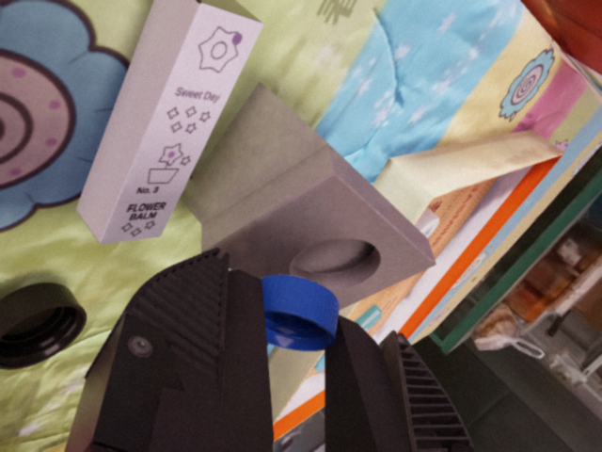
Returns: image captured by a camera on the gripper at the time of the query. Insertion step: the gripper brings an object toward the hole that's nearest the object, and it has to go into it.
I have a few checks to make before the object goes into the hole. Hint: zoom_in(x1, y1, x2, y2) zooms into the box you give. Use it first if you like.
zoom_in(110, 110, 450, 450)
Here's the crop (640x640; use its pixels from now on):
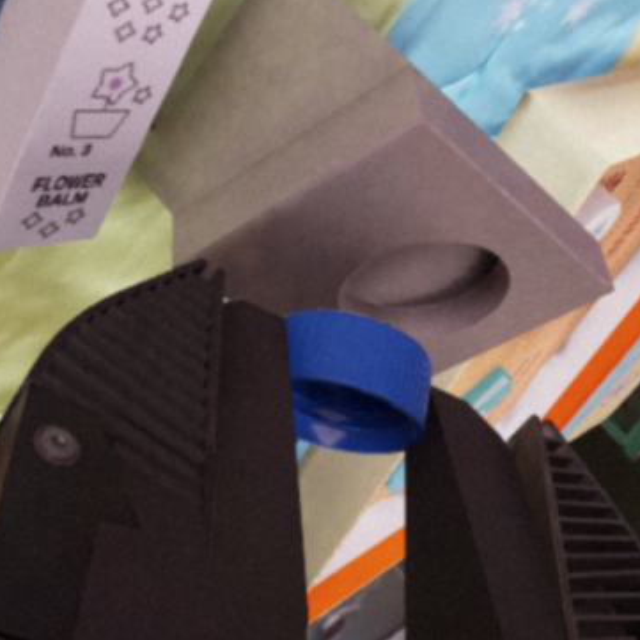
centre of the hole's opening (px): [424, 293]
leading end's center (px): [350, 347]
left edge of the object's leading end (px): [270, 335]
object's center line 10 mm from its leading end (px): [338, 397]
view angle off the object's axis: 65.0°
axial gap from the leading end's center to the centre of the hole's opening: 12 mm
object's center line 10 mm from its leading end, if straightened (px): [356, 395]
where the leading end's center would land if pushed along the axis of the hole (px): [344, 295]
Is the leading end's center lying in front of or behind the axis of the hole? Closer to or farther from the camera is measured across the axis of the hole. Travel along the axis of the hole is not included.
in front
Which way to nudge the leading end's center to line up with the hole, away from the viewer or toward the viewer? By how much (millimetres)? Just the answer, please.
4 mm away
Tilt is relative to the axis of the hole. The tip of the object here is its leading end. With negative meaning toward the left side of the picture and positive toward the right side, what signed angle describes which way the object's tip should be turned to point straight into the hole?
-18.5°
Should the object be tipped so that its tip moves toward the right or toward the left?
Its tip should move toward the left.
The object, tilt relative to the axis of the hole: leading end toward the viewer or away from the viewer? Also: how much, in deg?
3.8° toward
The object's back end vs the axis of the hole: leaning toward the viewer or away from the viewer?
away
